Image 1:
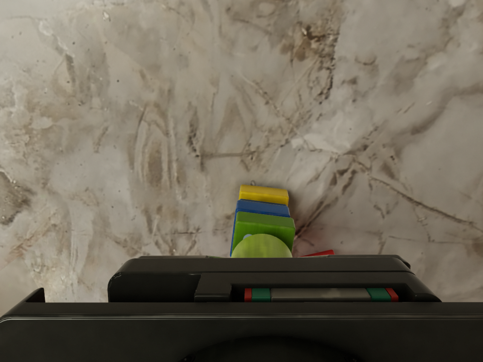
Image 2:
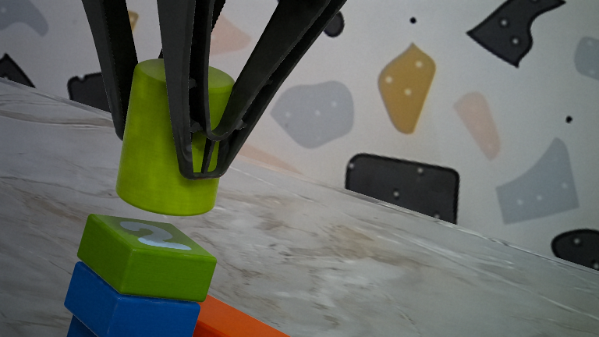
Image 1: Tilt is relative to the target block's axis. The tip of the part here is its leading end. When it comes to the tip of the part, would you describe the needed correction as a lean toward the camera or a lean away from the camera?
Toward
